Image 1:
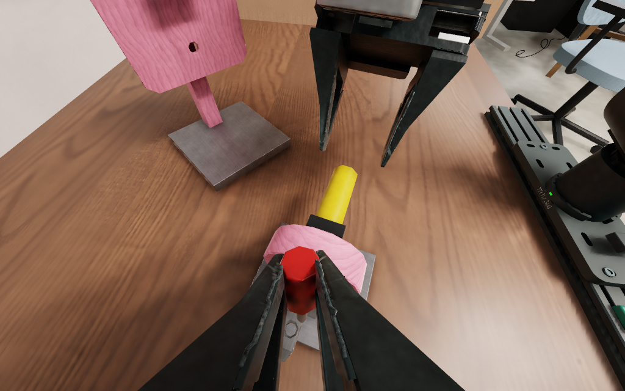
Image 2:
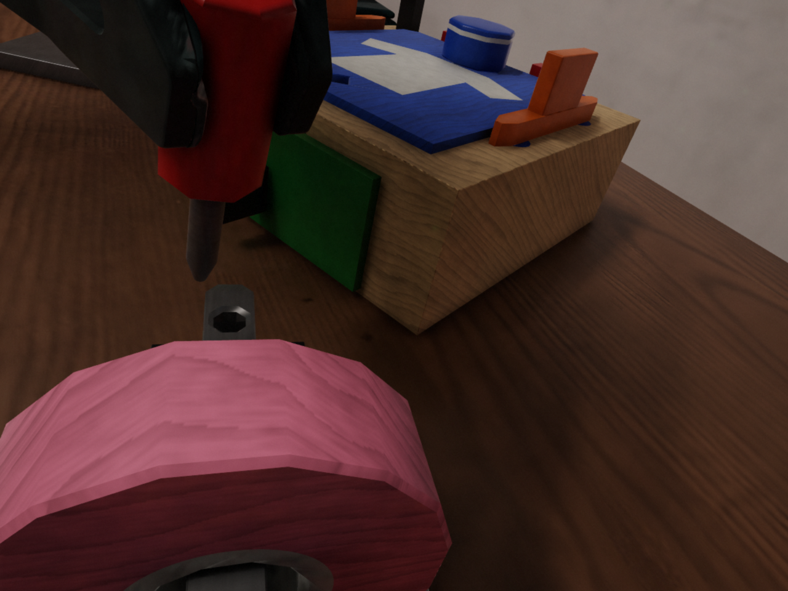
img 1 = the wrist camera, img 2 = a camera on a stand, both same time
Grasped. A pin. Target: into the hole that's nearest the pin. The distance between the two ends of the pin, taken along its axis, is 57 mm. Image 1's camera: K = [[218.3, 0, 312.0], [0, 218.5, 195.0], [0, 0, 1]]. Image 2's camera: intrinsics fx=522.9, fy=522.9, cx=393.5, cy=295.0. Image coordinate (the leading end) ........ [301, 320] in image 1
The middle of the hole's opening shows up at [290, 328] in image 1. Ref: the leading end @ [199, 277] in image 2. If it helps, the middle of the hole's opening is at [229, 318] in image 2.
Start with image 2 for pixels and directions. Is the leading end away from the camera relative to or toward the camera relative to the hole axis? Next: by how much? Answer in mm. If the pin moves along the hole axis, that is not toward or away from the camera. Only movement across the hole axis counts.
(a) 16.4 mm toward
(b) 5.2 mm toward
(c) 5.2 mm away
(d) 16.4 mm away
b

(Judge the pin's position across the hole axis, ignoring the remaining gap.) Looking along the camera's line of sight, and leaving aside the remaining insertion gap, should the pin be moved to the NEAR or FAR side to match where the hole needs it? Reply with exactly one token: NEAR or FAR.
FAR

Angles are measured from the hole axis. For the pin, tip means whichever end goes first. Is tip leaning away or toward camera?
away

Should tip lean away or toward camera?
toward

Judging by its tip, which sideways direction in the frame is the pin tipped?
Left
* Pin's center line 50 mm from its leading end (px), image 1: [300, 271]
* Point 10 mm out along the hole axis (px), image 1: [289, 327]
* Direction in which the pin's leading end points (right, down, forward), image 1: [-0.02, 0.76, 0.65]
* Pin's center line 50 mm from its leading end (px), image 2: [225, 31]
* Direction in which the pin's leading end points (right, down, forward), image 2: [-0.34, 0.59, 0.73]
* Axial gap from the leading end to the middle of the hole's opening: 15.4 mm
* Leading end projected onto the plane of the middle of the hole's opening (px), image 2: [202, 335]
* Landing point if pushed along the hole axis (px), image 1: [302, 322]

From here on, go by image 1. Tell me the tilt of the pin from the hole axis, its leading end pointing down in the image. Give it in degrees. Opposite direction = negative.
16

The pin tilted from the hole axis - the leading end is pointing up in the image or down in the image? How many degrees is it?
Down, 16°
